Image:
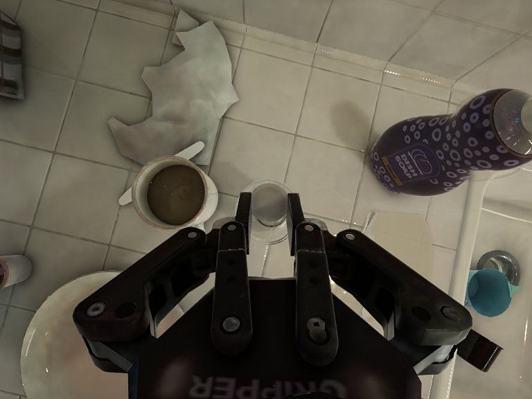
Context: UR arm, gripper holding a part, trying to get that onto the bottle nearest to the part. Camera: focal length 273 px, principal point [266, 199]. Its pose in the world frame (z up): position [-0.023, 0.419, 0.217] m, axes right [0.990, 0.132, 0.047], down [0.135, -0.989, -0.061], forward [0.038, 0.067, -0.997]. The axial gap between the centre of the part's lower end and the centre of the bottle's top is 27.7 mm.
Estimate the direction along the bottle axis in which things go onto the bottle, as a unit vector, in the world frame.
[0.00, 0.00, -1.00]
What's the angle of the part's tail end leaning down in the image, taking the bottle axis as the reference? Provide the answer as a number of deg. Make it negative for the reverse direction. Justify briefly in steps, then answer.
Leading end at [268, 200]
10 mm back along its center line: [268, 202]
If it were straight, that would be at [269, 199]
The difference has a component of 3.3 px down in the image
At about 1.58 px/mm, that's 3.3 / 1.58 = 2.1 mm
Its tail end leans asin(2.1 / 10) = 12° that way, so its leading end points up in the image
Answer: 12
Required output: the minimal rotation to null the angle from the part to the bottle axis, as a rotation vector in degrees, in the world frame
[-12, 0, 0]
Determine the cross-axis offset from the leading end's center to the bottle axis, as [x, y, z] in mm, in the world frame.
[4.8, -5.7, 0.0]
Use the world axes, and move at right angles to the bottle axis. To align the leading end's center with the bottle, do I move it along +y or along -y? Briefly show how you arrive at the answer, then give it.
Move right ≈ 4.0 mm, along [0.99, 0.13, 0.00]
Move down in the image ≈ 6.3 mm, along [0.13, -0.99, 0.00]
y: 4.0 × 0.13 + 6.3 × -0.99 = -5.7 mm
Answer: -y
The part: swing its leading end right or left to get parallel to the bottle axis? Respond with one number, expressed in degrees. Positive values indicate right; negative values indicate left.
-1
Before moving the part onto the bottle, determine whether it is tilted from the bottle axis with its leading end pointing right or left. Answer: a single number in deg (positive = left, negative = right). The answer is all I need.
-1
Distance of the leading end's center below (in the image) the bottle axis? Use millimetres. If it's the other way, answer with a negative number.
-6.3
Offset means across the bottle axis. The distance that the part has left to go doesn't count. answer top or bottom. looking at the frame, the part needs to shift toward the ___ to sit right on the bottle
bottom
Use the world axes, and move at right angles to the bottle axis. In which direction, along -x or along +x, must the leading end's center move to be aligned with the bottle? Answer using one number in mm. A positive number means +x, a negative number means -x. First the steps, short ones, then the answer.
Move right ≈ 4.0 mm, along [0.99, 0.13, 0.00]
Move down in the image ≈ 6.3 mm, along [0.13, -0.99, 0.00]
x: 4.0 × 0.99 + 6.3 × 0.13 = 4.8 mm
Answer: 4.8
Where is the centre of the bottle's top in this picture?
[271, 210]
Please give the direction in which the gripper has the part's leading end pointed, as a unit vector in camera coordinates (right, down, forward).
[-0.02, -0.15, 0.99]
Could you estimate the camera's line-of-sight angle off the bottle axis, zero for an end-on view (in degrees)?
4
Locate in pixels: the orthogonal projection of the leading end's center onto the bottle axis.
[274, 209]
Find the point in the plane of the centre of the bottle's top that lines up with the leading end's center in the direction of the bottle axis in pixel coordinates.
[266, 202]
